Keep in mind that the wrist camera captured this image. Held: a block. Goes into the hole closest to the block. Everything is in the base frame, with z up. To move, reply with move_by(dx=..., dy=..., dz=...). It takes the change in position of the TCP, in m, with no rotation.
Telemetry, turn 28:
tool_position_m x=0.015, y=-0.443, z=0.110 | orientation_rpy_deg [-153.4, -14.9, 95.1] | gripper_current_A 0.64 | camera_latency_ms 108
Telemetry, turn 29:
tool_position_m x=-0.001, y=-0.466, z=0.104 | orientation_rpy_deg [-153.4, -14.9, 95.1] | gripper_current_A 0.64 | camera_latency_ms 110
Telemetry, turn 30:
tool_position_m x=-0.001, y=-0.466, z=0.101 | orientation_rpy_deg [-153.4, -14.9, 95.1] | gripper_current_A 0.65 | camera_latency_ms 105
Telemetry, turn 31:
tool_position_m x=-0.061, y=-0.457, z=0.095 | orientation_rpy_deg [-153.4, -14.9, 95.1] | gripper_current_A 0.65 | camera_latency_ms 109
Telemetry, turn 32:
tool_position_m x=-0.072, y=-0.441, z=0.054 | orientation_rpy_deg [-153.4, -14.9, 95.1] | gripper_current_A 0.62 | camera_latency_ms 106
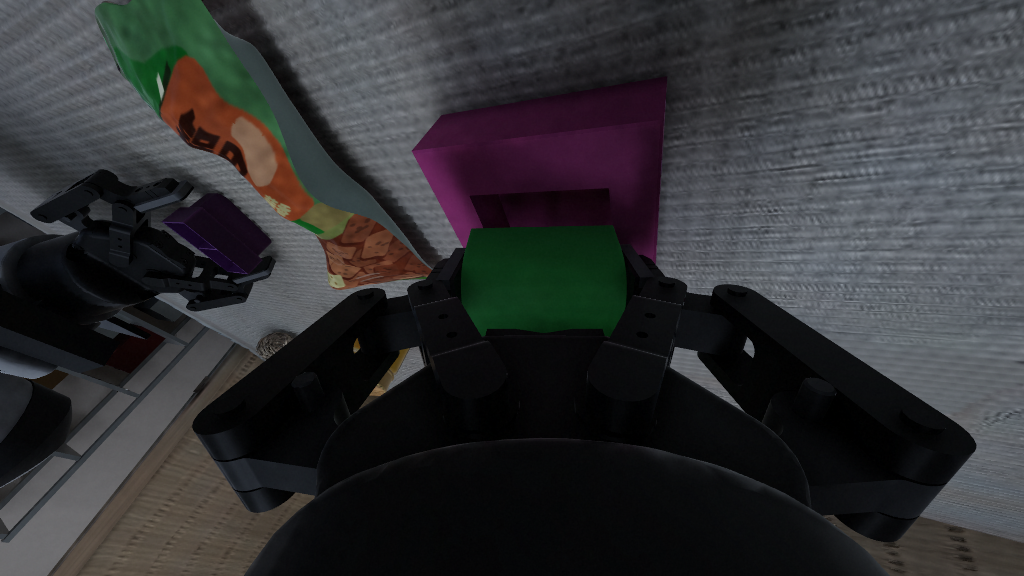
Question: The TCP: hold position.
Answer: move_by(dx=0.000, dy=0.000, dz=0.000)
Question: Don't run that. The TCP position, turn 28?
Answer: x=0.015, y=-0.443, z=0.110
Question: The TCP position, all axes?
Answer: x=-0.072, y=-0.441, z=0.054
